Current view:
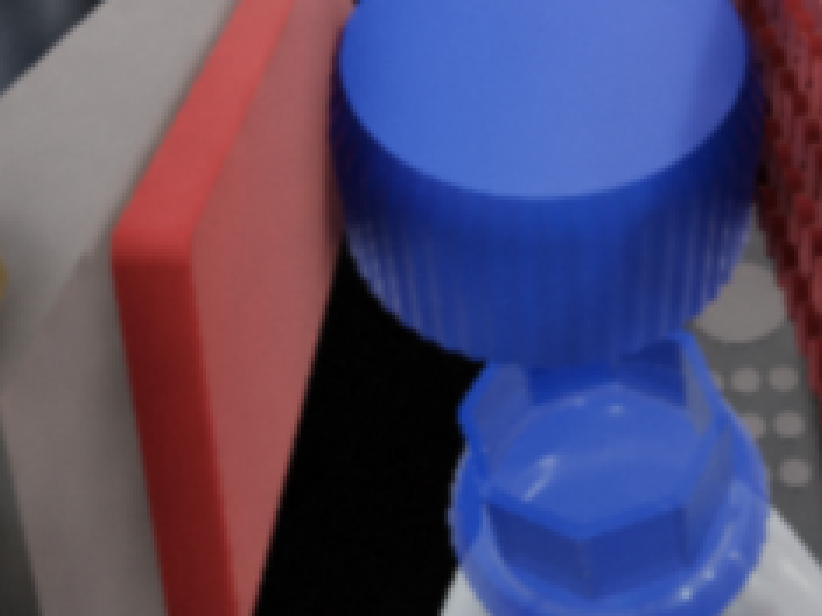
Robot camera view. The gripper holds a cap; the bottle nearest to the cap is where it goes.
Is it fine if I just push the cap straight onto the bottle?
Not yet. Swing the cap's rear end 6° left, pivoting on its leading end. Then push it straight on.
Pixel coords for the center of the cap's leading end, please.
x=548, y=198
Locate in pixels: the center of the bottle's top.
x=591, y=413
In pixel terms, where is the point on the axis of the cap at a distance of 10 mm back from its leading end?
x=545, y=106
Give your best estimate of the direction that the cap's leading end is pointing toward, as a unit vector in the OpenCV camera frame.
[0.00, 0.68, 0.74]
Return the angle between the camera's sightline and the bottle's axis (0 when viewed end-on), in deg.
31
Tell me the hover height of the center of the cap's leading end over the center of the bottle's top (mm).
31.2
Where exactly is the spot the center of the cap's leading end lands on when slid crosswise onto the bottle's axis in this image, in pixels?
x=549, y=196
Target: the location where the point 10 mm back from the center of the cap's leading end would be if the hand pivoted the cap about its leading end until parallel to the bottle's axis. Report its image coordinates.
x=530, y=108
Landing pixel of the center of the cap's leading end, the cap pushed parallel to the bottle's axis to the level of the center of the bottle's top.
x=590, y=415
